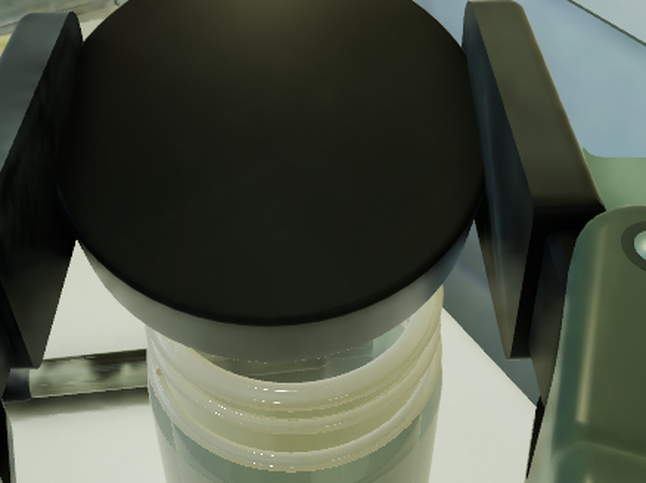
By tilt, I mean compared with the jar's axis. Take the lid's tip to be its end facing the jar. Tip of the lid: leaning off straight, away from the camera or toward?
Away
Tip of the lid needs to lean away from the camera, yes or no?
No
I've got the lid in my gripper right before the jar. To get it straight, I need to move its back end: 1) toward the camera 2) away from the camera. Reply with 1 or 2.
2
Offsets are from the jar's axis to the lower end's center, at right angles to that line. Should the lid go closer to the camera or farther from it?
Farther
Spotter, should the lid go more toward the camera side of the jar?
No
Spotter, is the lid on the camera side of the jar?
Yes
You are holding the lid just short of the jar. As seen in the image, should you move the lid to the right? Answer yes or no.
Yes
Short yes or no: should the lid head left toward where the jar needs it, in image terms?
No
